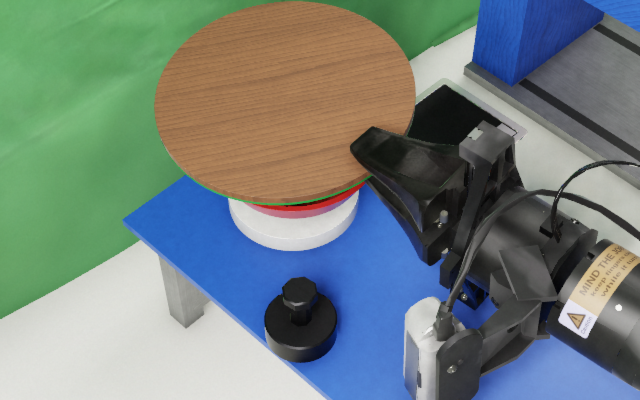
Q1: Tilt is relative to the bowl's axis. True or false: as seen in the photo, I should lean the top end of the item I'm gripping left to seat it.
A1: False

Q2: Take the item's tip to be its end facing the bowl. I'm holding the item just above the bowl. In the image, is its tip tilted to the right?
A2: Yes

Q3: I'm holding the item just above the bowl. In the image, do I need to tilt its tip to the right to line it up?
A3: No

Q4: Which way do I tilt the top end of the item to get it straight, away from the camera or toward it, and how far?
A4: Away from the camera, 4.2 degrees

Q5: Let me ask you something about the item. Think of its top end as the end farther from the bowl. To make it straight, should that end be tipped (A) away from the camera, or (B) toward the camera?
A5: A

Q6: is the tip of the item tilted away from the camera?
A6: yes

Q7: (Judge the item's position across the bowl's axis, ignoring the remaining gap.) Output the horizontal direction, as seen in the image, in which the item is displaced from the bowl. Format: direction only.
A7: left

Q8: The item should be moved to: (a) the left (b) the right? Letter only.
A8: b

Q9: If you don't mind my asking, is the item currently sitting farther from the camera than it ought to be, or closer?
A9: farther
